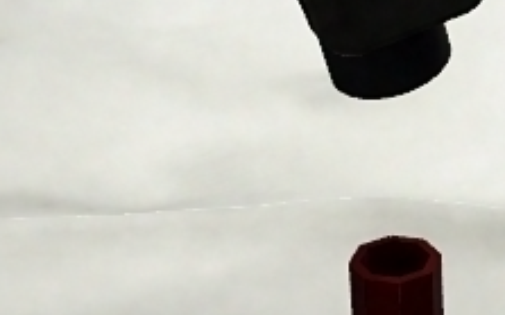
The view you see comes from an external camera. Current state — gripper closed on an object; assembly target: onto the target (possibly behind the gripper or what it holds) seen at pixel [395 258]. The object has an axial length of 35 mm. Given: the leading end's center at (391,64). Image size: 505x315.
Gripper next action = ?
Tilt the object's upper end 12° to the right and 7° further from the camera, pivoting on its leading end. Move the object 0.0008 m to the left and 0.0082 m nearer to the camera. Then push it straight on.

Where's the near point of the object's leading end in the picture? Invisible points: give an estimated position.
(395,98)

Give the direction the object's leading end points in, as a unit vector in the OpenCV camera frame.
[0.20, 0.82, 0.53]

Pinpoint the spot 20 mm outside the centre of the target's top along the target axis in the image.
(388,128)

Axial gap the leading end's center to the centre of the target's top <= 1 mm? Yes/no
No

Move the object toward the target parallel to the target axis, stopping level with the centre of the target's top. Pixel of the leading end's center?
(399,228)

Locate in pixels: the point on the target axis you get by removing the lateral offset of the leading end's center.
(387,90)
